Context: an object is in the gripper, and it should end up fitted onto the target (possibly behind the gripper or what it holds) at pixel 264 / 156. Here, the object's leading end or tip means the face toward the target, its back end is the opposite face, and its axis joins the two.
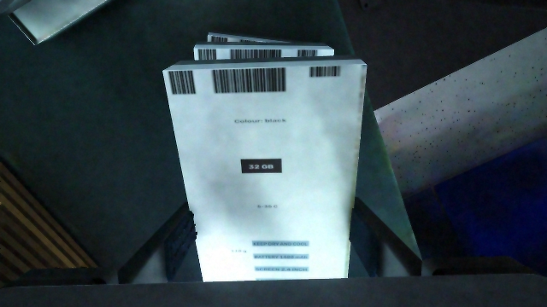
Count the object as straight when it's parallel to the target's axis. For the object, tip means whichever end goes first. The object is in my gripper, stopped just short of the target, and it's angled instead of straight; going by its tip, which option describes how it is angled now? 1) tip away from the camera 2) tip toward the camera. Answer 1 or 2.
1
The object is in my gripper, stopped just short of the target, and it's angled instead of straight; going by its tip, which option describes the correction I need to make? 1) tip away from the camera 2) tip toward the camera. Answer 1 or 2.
2
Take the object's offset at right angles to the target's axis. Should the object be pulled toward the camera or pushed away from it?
pushed
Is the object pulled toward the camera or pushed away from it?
pulled
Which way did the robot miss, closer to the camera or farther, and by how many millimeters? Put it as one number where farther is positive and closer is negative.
-3.4 mm
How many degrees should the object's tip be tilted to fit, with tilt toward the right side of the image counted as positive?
-9.9°
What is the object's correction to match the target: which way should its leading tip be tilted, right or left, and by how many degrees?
Left, 9.9 degrees
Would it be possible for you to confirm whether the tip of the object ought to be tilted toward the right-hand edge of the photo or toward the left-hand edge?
It ought to be tilted toward the left-hand edge.
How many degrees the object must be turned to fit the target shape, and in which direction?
4.0° clockwise
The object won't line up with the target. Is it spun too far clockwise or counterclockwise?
It's spun 4.0° too far counterclockwise.
